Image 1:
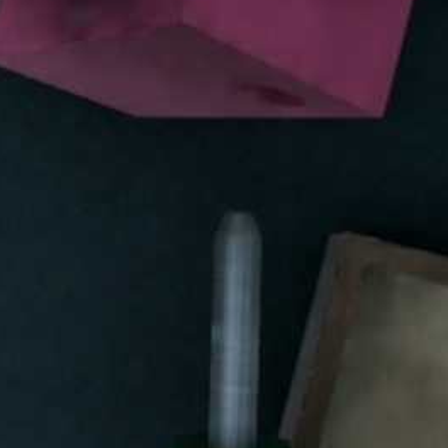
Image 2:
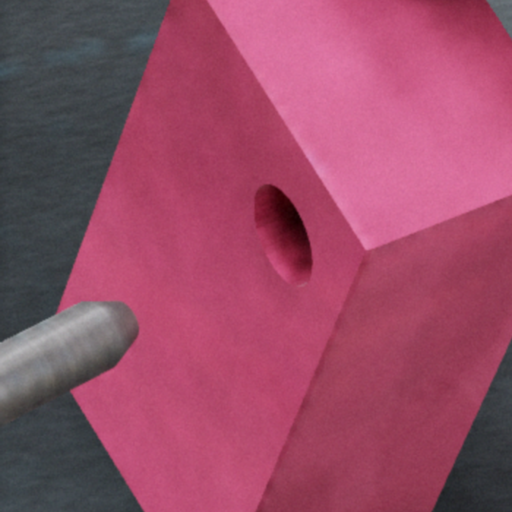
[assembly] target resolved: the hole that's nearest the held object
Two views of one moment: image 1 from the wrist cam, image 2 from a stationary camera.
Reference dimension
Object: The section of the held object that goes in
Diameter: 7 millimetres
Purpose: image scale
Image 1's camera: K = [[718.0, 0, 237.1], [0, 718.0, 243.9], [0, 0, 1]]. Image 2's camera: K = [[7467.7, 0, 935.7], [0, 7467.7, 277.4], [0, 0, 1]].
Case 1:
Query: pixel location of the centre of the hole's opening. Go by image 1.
(271, 95)
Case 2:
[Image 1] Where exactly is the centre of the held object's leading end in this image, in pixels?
(238, 212)
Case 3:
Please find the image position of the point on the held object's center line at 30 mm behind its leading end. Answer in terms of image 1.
(233, 410)
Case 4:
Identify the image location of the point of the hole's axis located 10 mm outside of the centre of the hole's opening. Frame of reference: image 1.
(254, 160)
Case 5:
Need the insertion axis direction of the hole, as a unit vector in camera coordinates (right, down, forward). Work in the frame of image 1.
[0.25, -0.97, 0.01]
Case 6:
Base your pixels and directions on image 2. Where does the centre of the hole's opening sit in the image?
(283, 235)
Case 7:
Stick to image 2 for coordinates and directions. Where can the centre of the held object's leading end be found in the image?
(125, 320)
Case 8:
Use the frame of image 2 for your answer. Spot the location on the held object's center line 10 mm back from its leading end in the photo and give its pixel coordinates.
(48, 359)
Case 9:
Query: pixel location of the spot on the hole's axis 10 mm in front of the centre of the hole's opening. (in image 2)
(194, 269)
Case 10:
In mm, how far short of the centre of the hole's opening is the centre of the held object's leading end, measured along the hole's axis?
18 mm
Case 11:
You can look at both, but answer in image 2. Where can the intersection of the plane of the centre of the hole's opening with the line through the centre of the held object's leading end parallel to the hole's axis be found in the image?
(284, 258)
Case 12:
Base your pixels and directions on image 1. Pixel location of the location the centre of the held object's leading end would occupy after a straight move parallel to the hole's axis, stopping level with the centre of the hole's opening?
(267, 98)
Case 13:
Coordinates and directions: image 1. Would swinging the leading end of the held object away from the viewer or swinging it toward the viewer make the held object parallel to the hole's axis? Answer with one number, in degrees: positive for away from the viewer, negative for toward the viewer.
-1
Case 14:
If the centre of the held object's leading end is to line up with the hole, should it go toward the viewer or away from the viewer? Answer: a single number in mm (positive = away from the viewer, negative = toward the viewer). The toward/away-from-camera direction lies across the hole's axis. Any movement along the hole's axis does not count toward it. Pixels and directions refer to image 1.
-3
